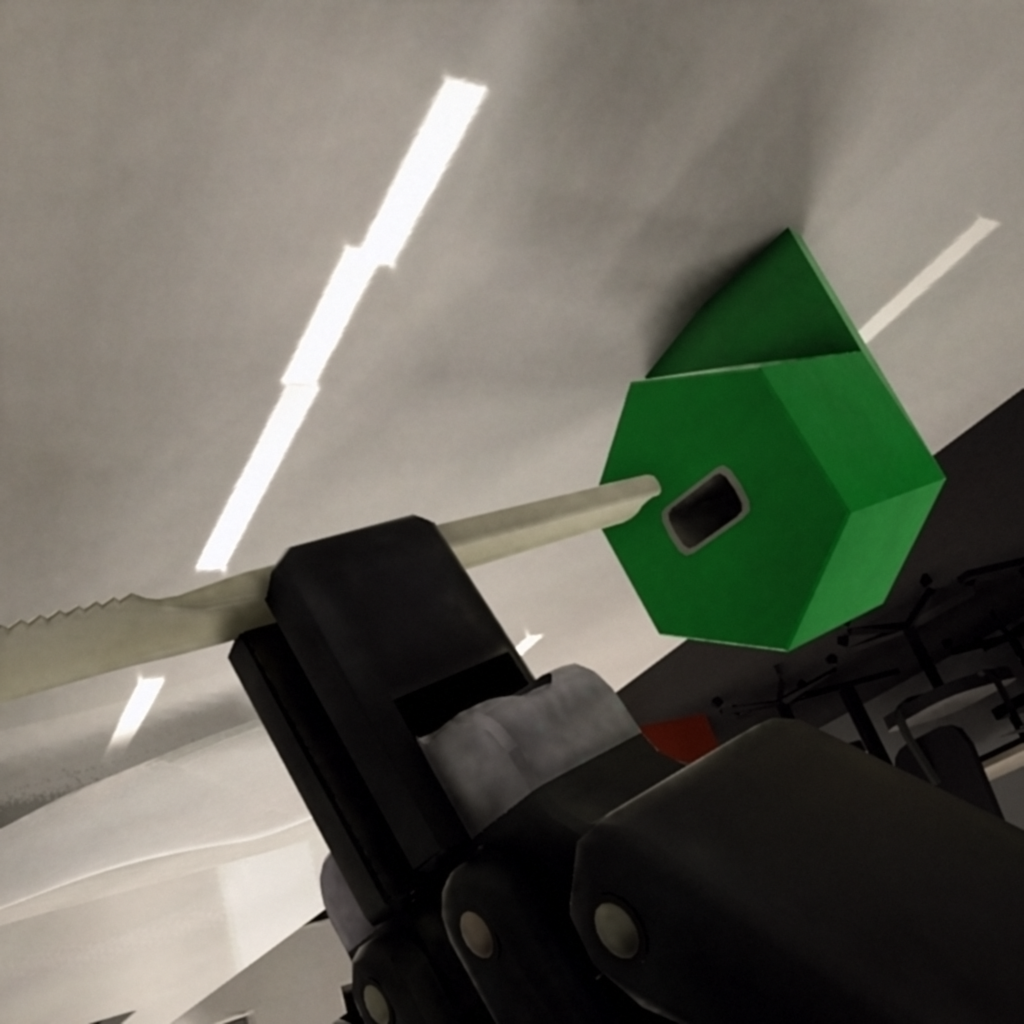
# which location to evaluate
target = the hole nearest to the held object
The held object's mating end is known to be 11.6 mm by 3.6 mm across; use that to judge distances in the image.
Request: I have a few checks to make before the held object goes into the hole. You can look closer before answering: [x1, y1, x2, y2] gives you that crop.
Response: [410, 270, 830, 690]
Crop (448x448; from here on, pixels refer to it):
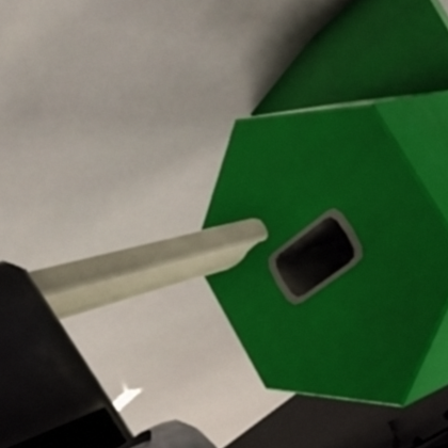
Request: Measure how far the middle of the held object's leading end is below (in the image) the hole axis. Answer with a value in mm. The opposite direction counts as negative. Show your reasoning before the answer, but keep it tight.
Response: Leading end at [250, 241], hole at [313, 258]
Gap along the axis ≈ 18.2 mm
Pushed straight in, it lands at [320, 222]
Its miss has a component of 32.5 px toward the top of the picture
Scale that way ≈ 6.01 px/mm
Offset = 32.5 / 6.01 = 5.4 mm
Answer: -5.4
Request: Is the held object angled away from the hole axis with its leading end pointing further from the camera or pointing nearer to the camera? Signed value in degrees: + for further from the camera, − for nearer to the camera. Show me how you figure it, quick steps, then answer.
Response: Leading end at [250, 241]
30 mm back along its center line: [111, 279]
If it were straight, that would be at [108, 280]
The difference has a component of 3.3 px nearer to the camera
At about 4.86 px/mm, that's 3.3 / 4.86 = 0.7 mm
Its back end leans asin(0.7 / 30) = 1° that way, so its leading end points further from the camera
Answer: 1
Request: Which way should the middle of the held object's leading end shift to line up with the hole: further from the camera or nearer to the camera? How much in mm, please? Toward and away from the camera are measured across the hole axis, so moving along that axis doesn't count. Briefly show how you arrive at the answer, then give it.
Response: Leading end at [250, 241], hole at [313, 258]
Gap along the axis ≈ 18.2 mm
Pushed straight in, it lands at [320, 222]
Its miss has a component of 17.0 px nearer to the camera
Scale that way ≈ 4.84 px/mm
Offset = 17.0 / 4.84 = 3.5 mm
Answer: Further, 3.5 mm
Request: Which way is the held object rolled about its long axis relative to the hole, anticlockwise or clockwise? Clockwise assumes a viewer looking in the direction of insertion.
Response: Anticlockwise
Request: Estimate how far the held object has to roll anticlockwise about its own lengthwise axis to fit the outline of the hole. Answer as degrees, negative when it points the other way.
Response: -2
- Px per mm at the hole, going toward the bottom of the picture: 6.0
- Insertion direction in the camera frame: [0.73, -0.19, 0.66]
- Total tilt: 1°
